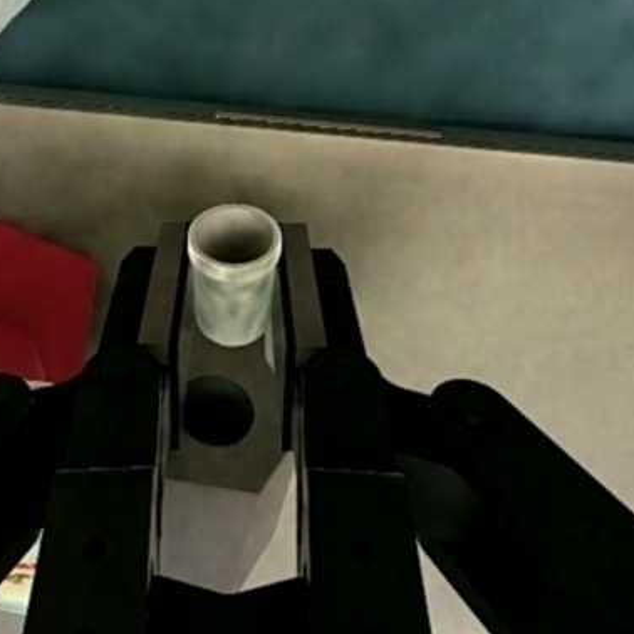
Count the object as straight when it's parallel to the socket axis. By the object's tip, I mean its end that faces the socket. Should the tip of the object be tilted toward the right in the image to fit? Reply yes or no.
no
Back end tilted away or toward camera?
toward
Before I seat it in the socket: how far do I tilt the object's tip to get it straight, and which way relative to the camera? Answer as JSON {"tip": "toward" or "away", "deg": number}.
{"tip": "toward", "deg": 4}
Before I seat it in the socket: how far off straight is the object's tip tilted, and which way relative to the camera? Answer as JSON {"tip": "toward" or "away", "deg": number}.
{"tip": "away", "deg": 4}
